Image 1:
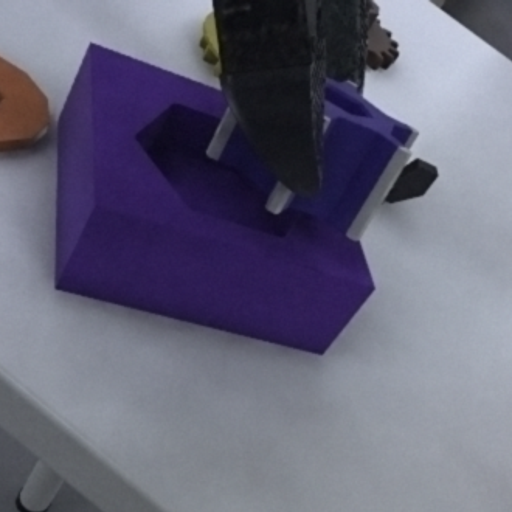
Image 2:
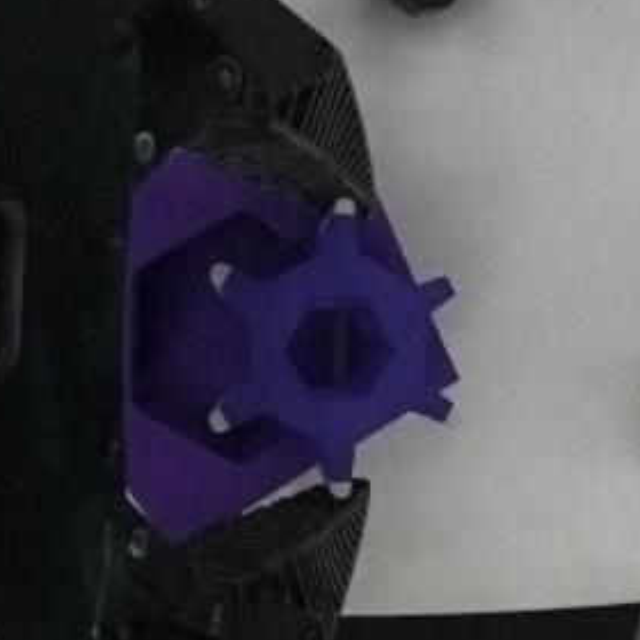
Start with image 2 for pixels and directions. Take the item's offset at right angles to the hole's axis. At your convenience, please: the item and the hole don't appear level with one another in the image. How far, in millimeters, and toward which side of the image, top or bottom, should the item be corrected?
Toward the top, 3.8 mm

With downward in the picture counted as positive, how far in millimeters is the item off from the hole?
+3.8 mm

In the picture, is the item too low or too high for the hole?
It's too low in the picture.

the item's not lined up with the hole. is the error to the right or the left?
to the right

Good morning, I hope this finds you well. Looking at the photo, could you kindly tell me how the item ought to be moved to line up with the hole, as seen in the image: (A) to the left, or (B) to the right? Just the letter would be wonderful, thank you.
A

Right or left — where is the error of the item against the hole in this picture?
Right

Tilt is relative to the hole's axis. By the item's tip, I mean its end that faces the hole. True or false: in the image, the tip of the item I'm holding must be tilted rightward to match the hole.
False

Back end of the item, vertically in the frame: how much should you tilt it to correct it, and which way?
11°, down

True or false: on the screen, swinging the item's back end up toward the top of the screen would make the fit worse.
True

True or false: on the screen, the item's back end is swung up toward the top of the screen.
True
